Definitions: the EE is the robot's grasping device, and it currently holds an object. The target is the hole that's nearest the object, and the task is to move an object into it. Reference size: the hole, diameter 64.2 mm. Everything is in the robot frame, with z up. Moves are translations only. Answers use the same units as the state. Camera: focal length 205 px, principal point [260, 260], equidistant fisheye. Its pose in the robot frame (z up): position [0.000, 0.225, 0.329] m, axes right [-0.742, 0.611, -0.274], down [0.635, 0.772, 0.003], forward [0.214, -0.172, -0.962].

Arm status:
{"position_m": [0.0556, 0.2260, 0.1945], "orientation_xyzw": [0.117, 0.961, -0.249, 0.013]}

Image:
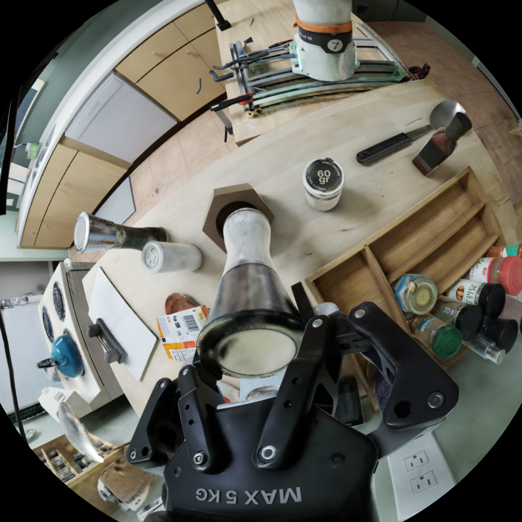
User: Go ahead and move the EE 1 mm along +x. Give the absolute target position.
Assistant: [0.0566, 0.2260, 0.1945]
